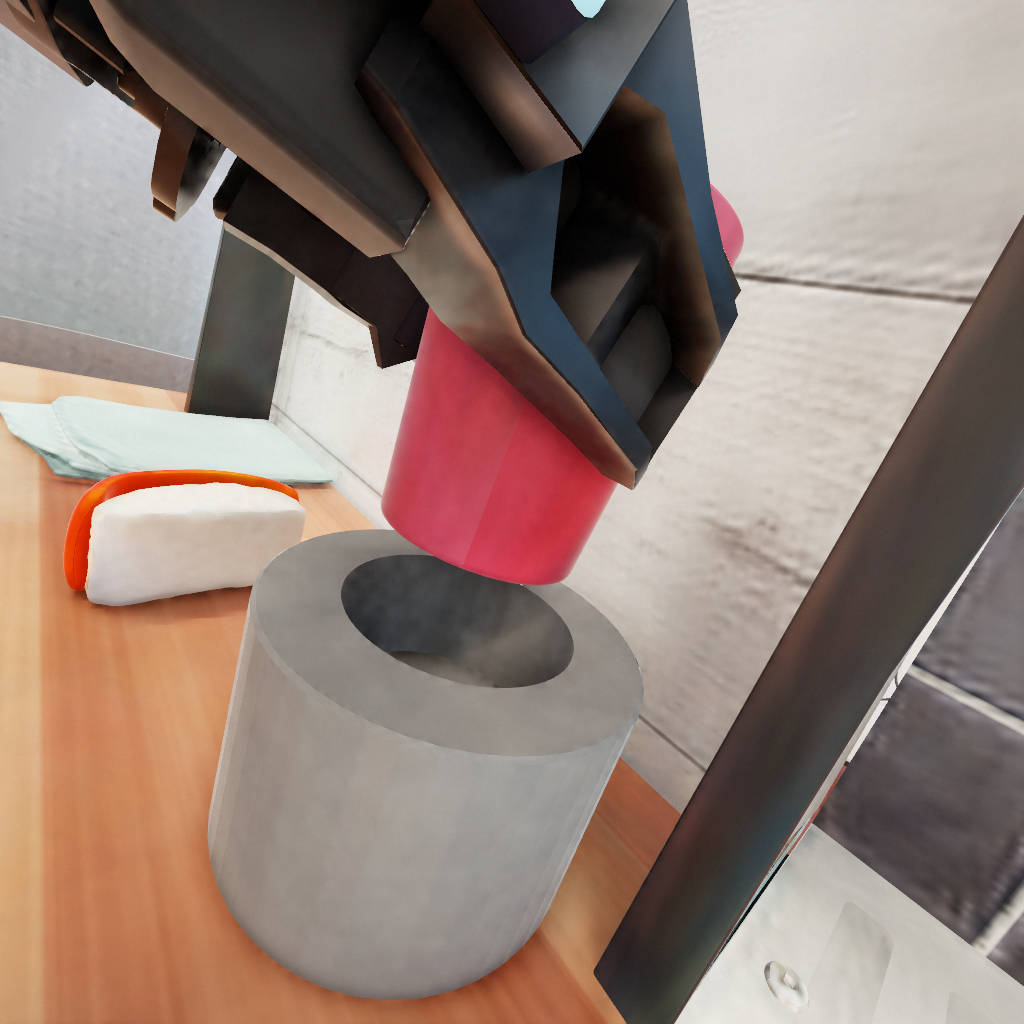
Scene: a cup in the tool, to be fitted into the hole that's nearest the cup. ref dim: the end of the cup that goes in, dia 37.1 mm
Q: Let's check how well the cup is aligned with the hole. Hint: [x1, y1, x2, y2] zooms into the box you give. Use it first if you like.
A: [300, 360, 820, 880]
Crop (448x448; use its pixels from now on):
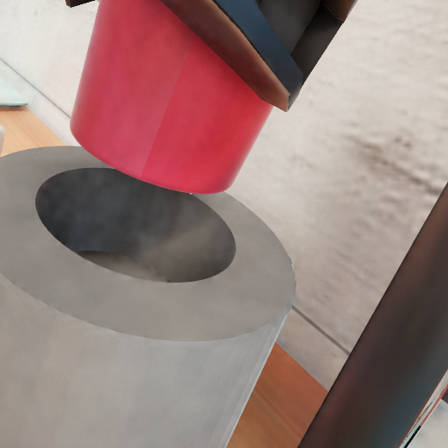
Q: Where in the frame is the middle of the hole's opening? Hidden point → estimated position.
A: (140, 214)
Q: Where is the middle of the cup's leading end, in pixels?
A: (151, 153)
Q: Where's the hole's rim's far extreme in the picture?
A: (151, 176)
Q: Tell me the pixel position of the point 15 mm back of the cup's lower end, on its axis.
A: (178, 83)
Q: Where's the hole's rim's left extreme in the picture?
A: (42, 183)
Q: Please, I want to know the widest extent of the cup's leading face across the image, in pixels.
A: 174
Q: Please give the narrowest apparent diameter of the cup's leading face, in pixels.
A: 52
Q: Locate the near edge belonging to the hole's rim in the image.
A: (121, 274)
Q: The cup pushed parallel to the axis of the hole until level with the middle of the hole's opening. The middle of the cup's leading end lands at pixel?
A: (134, 209)
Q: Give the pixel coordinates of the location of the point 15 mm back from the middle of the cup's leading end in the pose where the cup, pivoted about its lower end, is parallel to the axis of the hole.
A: (174, 82)
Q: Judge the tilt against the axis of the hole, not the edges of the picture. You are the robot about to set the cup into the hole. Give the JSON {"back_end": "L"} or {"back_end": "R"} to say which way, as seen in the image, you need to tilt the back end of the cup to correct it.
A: {"back_end": "L"}
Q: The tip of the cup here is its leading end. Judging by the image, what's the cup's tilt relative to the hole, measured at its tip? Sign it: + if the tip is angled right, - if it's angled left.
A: -3.2°
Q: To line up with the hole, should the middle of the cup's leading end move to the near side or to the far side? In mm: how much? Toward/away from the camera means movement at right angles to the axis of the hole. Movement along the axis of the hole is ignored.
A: 1.2 mm to the near side
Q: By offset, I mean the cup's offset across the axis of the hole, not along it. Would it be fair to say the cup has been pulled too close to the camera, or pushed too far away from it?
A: pushed
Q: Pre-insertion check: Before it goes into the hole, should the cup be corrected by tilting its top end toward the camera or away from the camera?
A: Its top end should be tilted 2.4° toward the camera.
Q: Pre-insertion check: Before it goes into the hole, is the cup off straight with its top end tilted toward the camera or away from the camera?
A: Its top end is tilted 2.4° away from the camera.
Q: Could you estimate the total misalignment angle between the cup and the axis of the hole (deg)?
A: 4.0
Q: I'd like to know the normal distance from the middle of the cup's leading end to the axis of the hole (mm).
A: 1.9
